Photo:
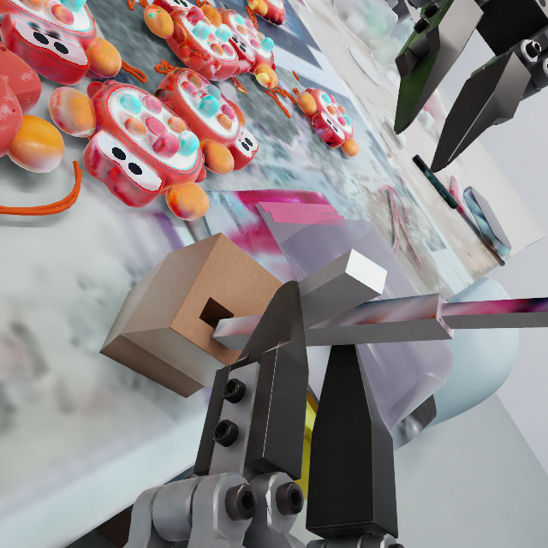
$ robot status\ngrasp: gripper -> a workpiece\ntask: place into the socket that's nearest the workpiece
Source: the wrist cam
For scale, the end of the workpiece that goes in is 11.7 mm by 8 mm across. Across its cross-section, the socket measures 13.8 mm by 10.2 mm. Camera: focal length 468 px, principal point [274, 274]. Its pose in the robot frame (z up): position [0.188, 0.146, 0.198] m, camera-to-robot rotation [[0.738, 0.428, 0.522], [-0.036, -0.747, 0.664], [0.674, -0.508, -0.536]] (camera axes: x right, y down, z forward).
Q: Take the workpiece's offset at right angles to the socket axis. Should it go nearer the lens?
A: Yes
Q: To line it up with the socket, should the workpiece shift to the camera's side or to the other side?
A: the camera's side
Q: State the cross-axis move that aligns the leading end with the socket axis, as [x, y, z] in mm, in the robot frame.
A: [-4.7, 5.9, 2.7]
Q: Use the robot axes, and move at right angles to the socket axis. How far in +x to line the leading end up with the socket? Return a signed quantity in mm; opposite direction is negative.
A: -5
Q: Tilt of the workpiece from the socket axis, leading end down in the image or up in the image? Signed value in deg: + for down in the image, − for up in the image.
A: -1
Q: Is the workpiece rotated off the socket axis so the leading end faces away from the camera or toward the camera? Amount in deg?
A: Toward, 8°
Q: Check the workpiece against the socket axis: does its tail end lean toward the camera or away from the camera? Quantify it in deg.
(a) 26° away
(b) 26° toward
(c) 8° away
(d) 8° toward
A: c
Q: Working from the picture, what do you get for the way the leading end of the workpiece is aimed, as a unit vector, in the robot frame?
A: [-0.14, 0.37, -0.92]
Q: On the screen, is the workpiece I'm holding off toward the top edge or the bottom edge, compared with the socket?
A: bottom
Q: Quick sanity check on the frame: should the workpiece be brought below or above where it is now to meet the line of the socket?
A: Above
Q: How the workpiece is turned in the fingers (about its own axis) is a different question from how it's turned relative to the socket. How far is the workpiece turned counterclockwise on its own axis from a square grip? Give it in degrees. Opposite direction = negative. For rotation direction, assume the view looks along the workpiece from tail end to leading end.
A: 1
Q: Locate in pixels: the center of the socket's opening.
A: [217, 316]
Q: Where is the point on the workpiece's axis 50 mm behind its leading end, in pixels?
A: [324, 328]
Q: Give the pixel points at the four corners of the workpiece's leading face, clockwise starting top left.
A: [219, 319], [237, 333], [230, 350], [212, 336]
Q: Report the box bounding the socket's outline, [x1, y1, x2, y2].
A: [198, 296, 234, 335]
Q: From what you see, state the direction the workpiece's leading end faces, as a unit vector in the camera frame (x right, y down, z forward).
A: [-0.73, 0.13, 0.67]
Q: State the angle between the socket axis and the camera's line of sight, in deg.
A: 32°
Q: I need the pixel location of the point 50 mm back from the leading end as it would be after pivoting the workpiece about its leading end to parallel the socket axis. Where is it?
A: [310, 327]
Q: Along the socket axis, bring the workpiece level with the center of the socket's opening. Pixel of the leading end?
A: [221, 335]
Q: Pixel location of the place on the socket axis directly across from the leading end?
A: [220, 315]
